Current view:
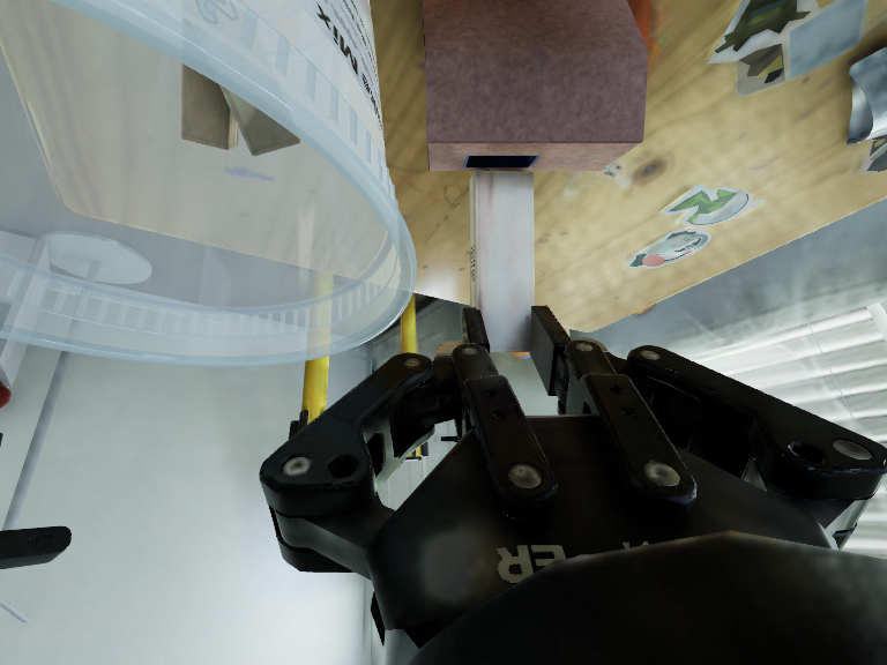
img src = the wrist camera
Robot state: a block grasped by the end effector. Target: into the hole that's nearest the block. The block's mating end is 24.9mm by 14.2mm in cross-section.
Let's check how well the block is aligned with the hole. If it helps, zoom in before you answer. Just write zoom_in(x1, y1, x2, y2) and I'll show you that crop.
zoom_in(320, 90, 650, 420)
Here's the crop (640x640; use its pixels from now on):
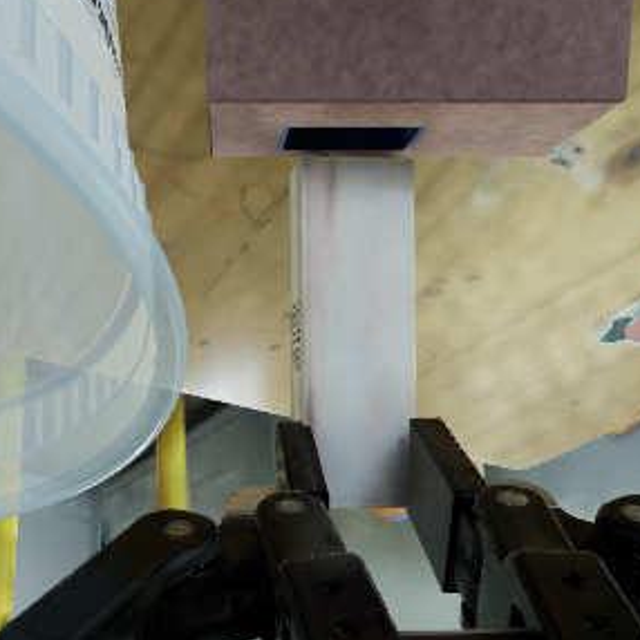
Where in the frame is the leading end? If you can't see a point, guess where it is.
(349, 166)
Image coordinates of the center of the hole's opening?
(349, 139)
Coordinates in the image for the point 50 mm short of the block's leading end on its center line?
(351, 394)
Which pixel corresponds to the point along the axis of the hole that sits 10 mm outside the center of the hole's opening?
(348, 189)
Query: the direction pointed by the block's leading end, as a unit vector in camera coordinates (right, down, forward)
[-0.02, -1.00, -0.05]
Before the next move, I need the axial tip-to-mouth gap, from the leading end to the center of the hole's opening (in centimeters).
0.34 cm
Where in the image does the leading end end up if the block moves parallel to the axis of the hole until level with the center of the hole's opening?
(349, 150)
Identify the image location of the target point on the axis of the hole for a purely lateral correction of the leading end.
(348, 156)
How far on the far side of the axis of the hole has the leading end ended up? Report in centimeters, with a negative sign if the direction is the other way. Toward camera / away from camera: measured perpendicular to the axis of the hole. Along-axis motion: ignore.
0.84
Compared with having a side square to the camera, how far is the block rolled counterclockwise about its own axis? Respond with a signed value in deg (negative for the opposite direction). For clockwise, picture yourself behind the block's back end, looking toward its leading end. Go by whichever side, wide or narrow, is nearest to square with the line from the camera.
-16
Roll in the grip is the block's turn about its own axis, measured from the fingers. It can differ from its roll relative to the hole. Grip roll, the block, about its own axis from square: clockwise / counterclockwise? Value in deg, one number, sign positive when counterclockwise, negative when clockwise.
-7
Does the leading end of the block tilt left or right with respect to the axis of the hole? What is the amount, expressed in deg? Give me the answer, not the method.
left, 1 deg
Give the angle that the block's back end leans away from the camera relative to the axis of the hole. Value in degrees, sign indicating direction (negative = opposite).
-5
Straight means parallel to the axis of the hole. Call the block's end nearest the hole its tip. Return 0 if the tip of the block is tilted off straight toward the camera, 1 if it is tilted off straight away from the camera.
1
